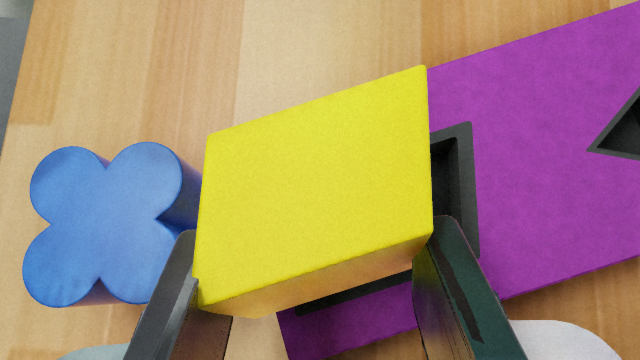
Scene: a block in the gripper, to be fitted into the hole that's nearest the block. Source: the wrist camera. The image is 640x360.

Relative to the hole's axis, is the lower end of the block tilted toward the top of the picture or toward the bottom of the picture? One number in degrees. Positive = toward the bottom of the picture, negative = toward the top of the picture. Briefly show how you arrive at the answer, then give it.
Lower end at [334, 232]
30 mm back along its center line: [319, 199]
If it were straight, that would be at [326, 209]
The difference has a component of 10.6 px toward the top of the picture
At about 5.46 px/mm, that's 10.6 / 5.46 = 1.9 mm
Its back end leans asin(1.9 / 30) = 4° that way, so its lower end points toward the bottom of the picture
Answer: +4
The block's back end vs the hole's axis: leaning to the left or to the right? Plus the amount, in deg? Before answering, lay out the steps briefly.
Lower end at [334, 232]
30 mm back along its center line: [319, 199]
If it were straight, that would be at [326, 209]
The difference has a component of 6.0 px to the left
At about 5.54 px/mm, that's 6.0 / 5.54 = 1.1 mm
Its back end leans asin(1.1 / 30) = 2° that way, so its lower end points to the right
Answer: Left, 2 deg
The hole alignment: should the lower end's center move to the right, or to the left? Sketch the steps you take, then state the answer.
Lower end at [334, 232], hole at [386, 215]
Gap along the axis ≈ 8.4 mm
Pushed straight in, it lands at [336, 236]
Its miss has a component of 50.7 px to the left
Scale that way ≈ 3.88 px/mm
Offset = 50.7 / 3.88 = 13.1 mm
Answer: Right
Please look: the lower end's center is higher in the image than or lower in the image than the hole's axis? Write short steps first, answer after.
Lower end at [334, 232], hole at [386, 215]
Gap along the axis ≈ 8.4 mm
Pushed straight in, it lands at [336, 236]
Its miss has a component of 20.6 px toward the bottom of the picture
Scale that way ≈ 3.84 px/mm
Offset = 20.6 / 3.84 = 5.4 mm
Answer: Lower
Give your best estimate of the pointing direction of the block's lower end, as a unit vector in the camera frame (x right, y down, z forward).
[0.12, 0.30, 0.95]
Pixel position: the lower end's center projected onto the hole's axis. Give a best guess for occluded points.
[388, 209]
